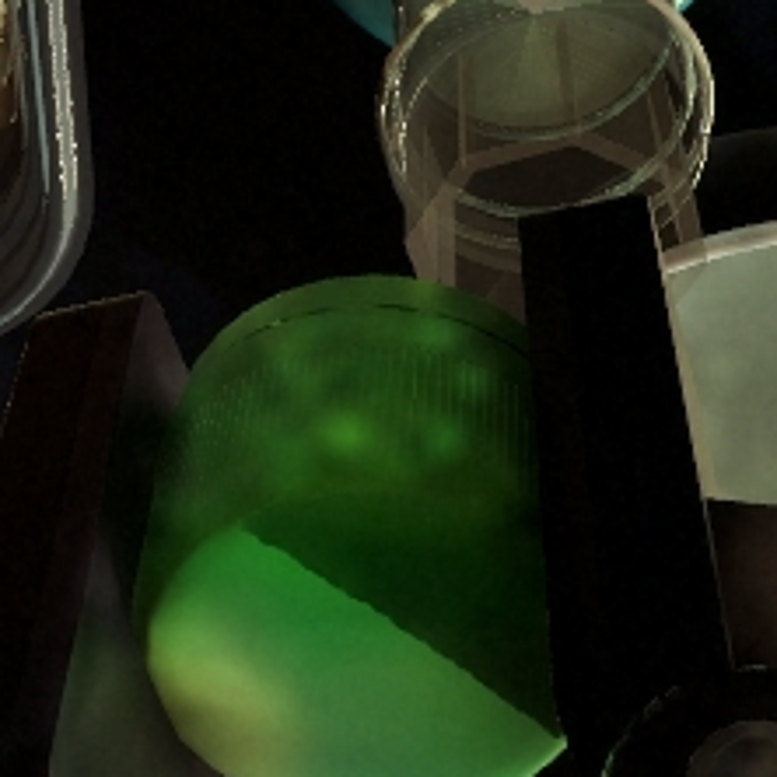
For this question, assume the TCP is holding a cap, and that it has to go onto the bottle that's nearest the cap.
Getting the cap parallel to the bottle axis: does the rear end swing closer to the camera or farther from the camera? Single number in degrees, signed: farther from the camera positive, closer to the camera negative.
5
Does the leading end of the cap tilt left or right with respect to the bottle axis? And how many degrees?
1 deg right
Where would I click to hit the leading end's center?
(379, 447)
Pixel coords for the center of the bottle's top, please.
(555, 253)
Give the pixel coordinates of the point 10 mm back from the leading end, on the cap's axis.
(371, 556)
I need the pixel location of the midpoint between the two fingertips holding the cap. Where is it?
(378, 373)
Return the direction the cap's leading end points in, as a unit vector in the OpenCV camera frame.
[0.10, -0.55, 0.83]
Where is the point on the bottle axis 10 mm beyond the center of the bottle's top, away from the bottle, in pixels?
(564, 344)
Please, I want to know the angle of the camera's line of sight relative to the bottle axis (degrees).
36
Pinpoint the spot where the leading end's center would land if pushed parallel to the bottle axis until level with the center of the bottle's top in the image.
(385, 247)
